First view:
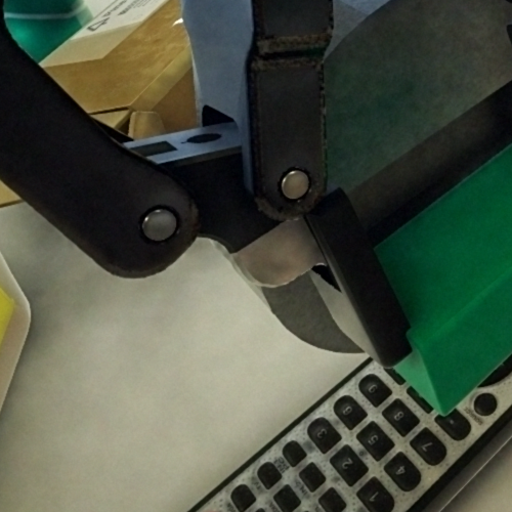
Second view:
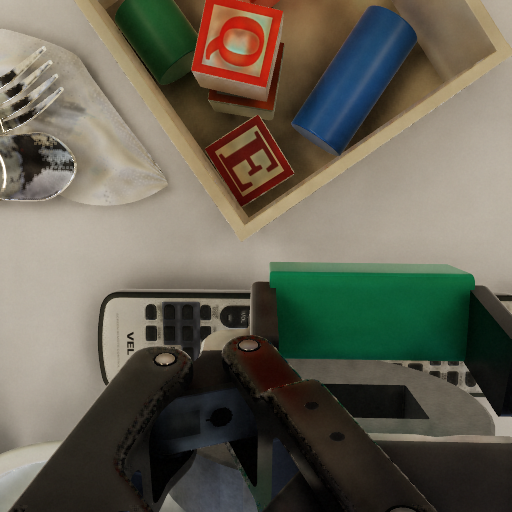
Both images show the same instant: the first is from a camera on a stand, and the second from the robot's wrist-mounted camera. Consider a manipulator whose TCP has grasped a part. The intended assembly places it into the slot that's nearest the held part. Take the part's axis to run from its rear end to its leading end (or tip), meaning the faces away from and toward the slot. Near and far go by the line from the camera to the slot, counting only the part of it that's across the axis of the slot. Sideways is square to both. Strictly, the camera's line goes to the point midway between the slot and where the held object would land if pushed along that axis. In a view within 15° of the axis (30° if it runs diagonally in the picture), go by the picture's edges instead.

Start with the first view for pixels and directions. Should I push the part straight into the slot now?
No. Shift the part 8.8 mm up in the image and 9.7 mm away from the camera. Then guide it straight in.
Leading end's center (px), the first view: (459, 224)
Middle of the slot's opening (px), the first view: (450, 173)
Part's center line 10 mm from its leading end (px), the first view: (488, 246)
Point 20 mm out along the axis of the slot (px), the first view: (504, 210)
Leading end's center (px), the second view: (361, 349)
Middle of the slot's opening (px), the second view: (320, 398)
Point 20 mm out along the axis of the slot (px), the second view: (322, 340)
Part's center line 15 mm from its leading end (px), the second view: (363, 303)
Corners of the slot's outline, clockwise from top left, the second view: (228, 381), (405, 385), (430, 419), (221, 414)
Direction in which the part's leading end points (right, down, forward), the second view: [-0.01, 0.99, 0.12]
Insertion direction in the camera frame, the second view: [-0.01, 0.99, 0.11]
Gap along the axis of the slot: 18.4 mm
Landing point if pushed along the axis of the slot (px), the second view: (359, 404)
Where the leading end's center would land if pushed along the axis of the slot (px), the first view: (409, 188)
